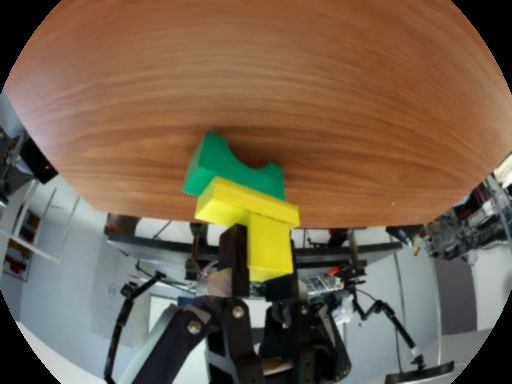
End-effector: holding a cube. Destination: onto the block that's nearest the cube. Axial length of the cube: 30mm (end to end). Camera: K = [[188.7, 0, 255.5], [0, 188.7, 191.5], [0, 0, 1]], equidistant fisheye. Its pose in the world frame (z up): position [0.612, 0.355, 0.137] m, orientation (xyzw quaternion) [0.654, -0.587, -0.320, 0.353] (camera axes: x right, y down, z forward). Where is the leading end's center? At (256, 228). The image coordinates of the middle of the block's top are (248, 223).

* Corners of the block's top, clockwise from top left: (211, 198), (300, 225), (272, 238), (193, 218)
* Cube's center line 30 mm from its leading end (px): (257, 275)
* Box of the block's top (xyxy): [193, 198, 300, 238]
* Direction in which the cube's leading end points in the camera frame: [-0.03, -0.79, 0.61]
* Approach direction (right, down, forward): [0.00, -0.84, 0.55]
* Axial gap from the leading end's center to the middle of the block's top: 1.9 mm
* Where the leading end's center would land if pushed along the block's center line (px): (256, 225)
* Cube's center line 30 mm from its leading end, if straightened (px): (255, 276)
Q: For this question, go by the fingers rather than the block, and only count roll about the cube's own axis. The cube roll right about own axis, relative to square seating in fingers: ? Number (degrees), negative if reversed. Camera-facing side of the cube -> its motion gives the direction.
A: 0
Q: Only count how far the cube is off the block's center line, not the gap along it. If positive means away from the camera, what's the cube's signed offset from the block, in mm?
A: +3.1 mm
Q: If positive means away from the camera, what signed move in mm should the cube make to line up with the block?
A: -3.1 mm
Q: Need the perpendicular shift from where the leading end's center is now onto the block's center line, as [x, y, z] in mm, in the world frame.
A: [2.7, 4.7, 0.0]
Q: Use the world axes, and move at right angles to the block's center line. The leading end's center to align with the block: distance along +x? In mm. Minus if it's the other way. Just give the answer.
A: +2.7
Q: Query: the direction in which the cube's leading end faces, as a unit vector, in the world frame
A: [-0.08, 0.02, -1.00]
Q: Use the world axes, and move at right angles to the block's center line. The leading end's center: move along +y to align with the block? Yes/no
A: Yes
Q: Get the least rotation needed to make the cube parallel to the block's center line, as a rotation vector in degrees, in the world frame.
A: [-1, -5, 0]
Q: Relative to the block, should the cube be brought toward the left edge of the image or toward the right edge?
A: It should be brought toward the left edge.
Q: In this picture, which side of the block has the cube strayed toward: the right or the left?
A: It has strayed toward the right.
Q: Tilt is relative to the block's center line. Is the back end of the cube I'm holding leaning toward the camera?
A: Yes.
